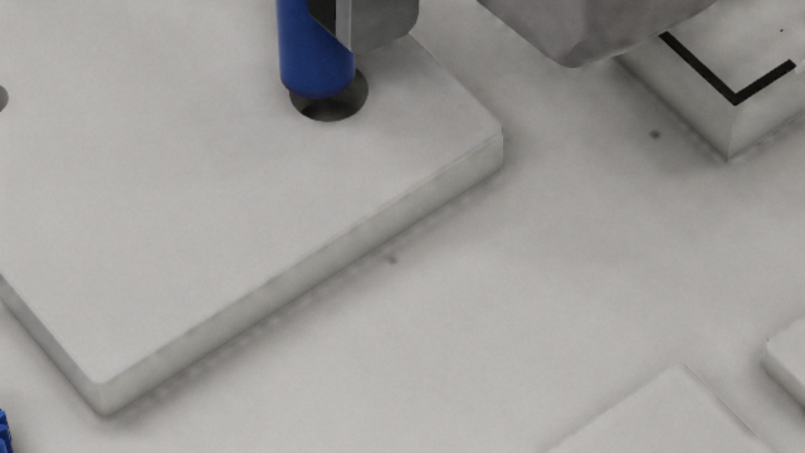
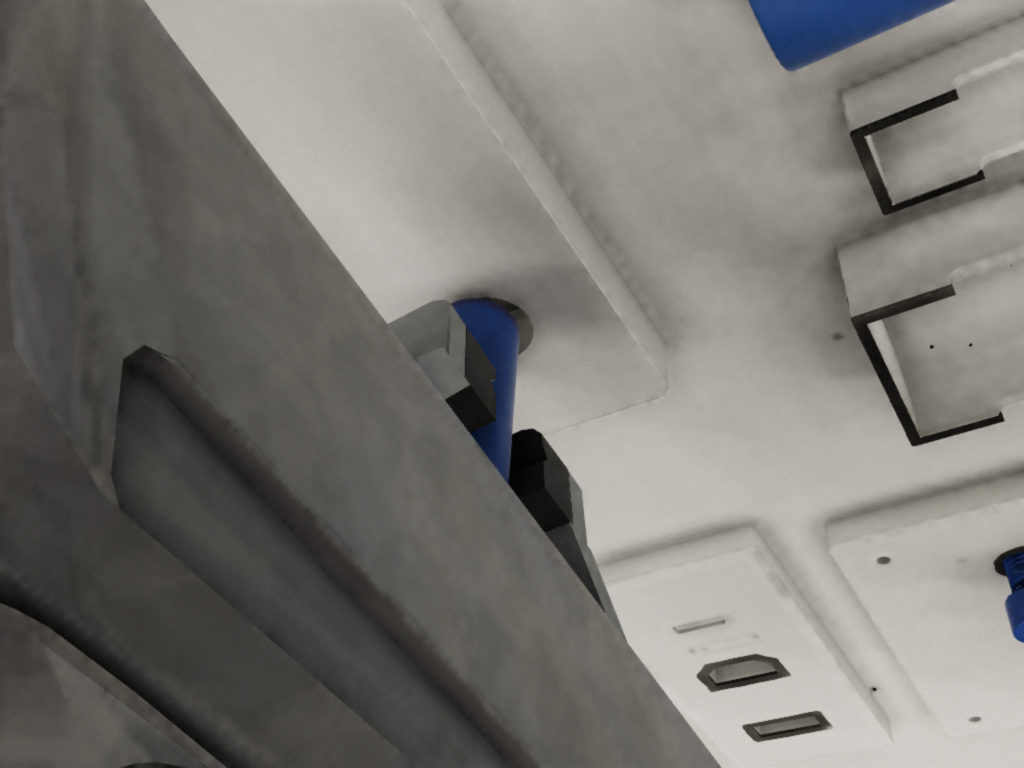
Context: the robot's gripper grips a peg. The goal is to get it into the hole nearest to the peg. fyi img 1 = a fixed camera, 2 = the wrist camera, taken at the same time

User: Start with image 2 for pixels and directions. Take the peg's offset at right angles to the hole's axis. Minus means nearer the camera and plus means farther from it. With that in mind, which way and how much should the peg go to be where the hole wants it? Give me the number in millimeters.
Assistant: +2.2 mm
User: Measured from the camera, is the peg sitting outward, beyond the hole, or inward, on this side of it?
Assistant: Inward
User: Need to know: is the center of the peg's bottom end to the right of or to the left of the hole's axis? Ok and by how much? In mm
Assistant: left, 2.3 mm
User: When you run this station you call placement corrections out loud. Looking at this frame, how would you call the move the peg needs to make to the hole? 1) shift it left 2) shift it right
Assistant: 2
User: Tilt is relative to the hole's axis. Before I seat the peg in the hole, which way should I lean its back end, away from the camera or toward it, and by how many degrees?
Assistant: Away from the camera, by 7 degrees.
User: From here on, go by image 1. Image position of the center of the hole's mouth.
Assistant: (328, 90)
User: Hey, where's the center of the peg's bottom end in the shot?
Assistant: (317, 74)
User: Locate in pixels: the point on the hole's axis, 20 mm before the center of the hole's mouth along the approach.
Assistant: (325, 30)
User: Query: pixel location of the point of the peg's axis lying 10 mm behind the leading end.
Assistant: (315, 40)
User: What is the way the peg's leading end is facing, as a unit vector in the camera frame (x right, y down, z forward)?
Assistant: [0.02, 0.68, 0.73]
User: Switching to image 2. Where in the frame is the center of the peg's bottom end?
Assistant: (476, 331)
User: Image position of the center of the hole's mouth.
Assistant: (488, 330)
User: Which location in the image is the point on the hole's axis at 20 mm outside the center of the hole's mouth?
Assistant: (480, 409)
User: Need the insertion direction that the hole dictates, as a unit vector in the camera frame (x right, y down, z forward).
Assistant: [0.06, -0.73, 0.68]
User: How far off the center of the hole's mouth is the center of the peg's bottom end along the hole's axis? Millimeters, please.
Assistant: 2.9 mm
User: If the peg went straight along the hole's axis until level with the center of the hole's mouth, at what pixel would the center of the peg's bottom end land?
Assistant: (477, 321)
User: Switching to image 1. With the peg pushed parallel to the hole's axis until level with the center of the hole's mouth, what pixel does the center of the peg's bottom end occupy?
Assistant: (318, 82)
